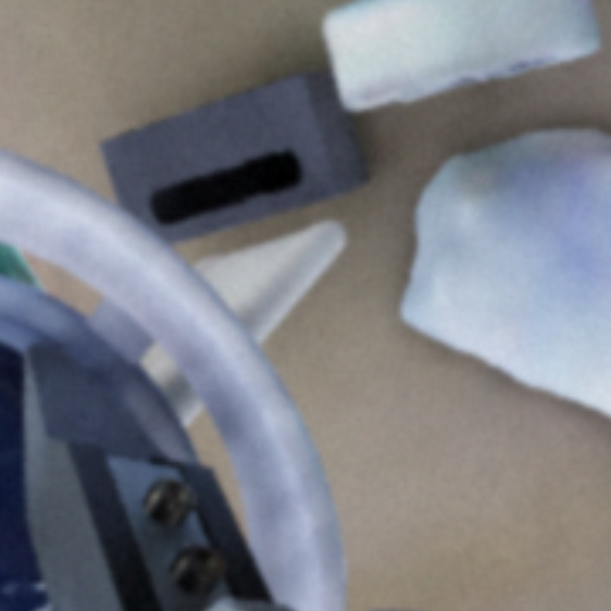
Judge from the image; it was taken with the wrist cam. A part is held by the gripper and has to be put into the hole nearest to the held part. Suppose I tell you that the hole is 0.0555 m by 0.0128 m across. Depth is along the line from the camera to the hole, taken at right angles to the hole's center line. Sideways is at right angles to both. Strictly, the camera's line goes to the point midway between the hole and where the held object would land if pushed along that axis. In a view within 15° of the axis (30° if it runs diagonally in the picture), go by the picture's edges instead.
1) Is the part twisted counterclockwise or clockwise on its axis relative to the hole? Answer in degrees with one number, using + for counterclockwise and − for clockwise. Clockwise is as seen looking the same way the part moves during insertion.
1.5
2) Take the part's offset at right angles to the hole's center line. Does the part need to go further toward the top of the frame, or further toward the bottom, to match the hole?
Further toward the top
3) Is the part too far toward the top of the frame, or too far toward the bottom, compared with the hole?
Too far toward the bottom
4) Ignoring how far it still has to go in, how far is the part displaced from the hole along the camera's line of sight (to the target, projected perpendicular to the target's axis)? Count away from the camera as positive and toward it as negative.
-8.3 mm
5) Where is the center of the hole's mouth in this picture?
(223, 188)
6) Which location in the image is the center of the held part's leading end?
(269, 254)
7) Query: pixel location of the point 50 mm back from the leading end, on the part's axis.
(223, 296)
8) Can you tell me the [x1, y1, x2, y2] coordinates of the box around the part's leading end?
[197, 220, 345, 287]
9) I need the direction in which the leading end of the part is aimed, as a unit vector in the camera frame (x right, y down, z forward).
[0.39, -0.29, 0.87]
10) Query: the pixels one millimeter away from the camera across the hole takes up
2.8
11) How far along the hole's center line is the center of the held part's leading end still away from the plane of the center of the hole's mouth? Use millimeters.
Hard to tell from this far: roughly 0 to 24 mm. A closer look would help.
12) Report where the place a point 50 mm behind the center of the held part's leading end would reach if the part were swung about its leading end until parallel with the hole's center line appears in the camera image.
(219, 283)
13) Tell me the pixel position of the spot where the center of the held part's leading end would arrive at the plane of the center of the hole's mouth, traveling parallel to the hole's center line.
(277, 250)
